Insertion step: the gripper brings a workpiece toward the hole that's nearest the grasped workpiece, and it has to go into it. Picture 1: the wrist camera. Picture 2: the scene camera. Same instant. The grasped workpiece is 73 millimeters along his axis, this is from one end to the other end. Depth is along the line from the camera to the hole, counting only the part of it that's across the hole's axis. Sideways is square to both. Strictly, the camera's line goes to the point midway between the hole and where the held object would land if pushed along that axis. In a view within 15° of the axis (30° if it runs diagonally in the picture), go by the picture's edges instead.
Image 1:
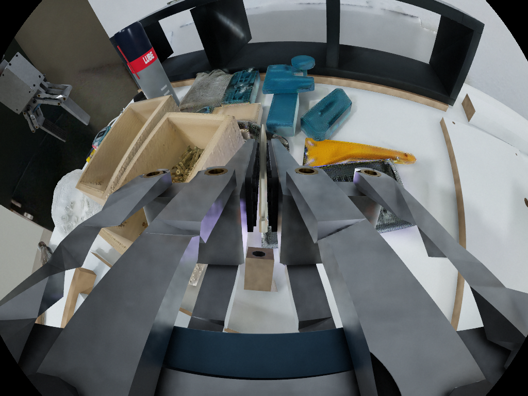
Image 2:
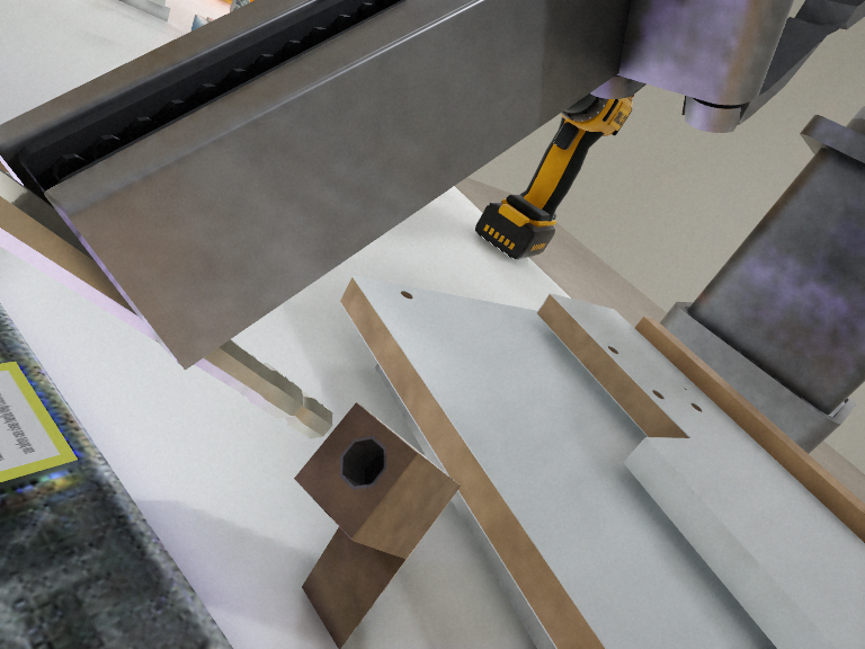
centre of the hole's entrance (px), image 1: (258, 253)
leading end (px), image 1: (263, 231)
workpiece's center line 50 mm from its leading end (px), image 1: (262, 158)
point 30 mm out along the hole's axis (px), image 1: (262, 214)
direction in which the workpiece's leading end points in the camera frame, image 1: [0.01, 0.99, 0.17]
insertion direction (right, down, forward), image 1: [-0.09, 0.99, 0.15]
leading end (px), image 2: (317, 421)
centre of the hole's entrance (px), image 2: (363, 462)
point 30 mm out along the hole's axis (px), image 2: (279, 411)
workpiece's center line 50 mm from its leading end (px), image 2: (105, 278)
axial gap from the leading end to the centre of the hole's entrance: 18.2 mm
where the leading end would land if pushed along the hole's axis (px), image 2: (362, 451)
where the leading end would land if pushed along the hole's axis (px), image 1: (261, 254)
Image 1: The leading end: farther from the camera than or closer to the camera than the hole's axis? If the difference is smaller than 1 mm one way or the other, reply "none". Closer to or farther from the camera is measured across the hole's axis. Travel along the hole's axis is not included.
closer
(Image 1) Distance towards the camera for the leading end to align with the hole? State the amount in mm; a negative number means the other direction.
-1.6
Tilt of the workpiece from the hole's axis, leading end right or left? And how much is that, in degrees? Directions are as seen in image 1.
right, 5°
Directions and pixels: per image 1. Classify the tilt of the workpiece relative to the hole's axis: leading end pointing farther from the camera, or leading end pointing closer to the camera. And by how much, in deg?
farther, 1°
